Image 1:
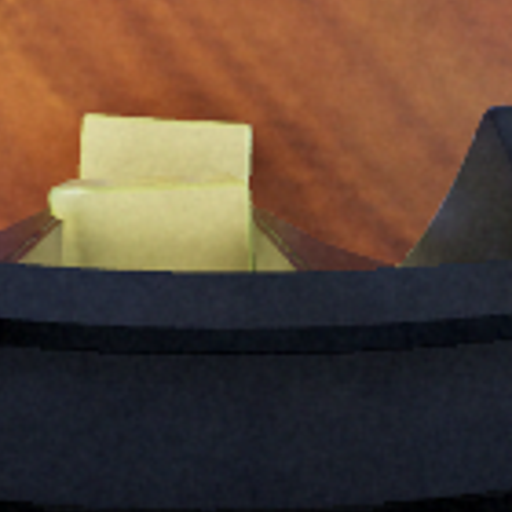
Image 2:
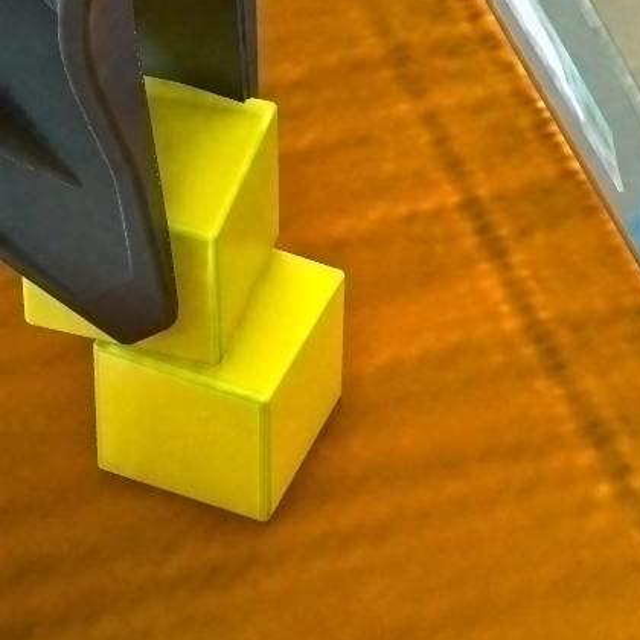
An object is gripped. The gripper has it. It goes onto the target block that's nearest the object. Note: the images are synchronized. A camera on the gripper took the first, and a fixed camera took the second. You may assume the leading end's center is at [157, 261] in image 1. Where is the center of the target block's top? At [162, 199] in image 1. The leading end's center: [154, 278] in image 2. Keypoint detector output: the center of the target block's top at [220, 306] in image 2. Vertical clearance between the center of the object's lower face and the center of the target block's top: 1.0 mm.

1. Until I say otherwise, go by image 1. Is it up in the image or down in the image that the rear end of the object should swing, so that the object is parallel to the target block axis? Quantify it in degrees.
0°
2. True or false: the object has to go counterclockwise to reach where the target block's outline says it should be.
False.
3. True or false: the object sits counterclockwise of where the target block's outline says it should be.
True.
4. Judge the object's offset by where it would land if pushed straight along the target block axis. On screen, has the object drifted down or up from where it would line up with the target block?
Down
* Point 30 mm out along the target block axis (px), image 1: [157, 213]
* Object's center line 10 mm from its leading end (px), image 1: [157, 269]
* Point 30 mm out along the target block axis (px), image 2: [217, 167]
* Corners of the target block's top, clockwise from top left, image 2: [175, 212], [348, 268], [268, 403], [88, 344]
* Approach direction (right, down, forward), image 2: [-0.10, 0.69, 0.72]
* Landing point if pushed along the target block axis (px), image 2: [154, 282]
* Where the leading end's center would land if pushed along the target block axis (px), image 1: [158, 261]
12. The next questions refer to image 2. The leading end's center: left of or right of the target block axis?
Left
